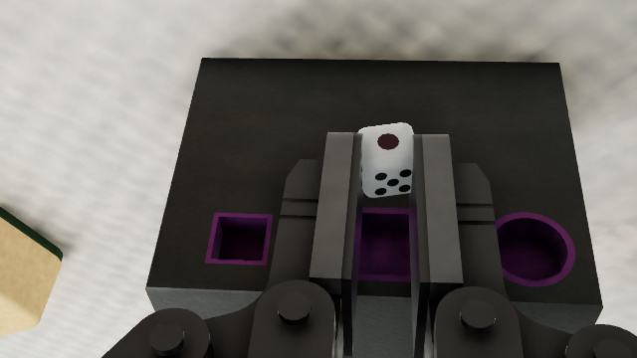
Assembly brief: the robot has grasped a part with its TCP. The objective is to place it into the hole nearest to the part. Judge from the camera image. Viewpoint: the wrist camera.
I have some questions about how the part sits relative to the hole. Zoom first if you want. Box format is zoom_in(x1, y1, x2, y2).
zoom_in(270, 128, 500, 358)
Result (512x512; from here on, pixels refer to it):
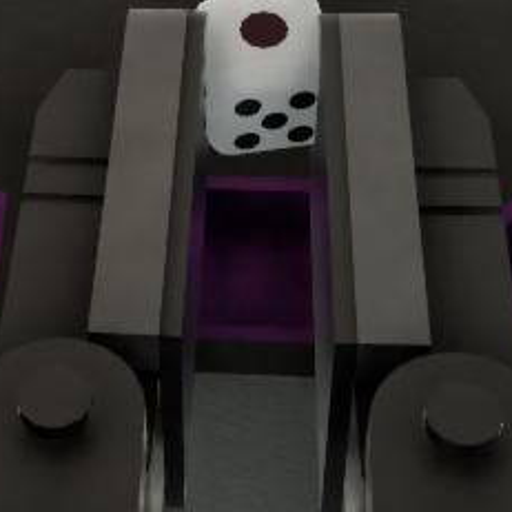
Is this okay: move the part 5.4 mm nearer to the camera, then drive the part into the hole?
Not yet. Twist the part 12° clockwise, as seen from its back end. Then make that move, and push it straight in.
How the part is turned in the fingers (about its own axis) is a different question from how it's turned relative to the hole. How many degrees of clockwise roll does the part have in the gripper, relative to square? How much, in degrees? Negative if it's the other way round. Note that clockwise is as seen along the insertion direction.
-11
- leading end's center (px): (261, 110)
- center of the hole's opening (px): (250, 255)
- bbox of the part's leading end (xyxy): [192, 57, 333, 166]
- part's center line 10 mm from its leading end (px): (263, 39)
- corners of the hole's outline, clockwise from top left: (173, 187), (332, 192), (333, 329), (165, 322)
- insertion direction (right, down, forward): [0.05, 0.62, 0.78]
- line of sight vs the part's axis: 38°
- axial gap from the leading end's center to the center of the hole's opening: 15.6 mm
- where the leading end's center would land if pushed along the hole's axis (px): (257, 209)
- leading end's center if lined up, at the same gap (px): (254, 158)
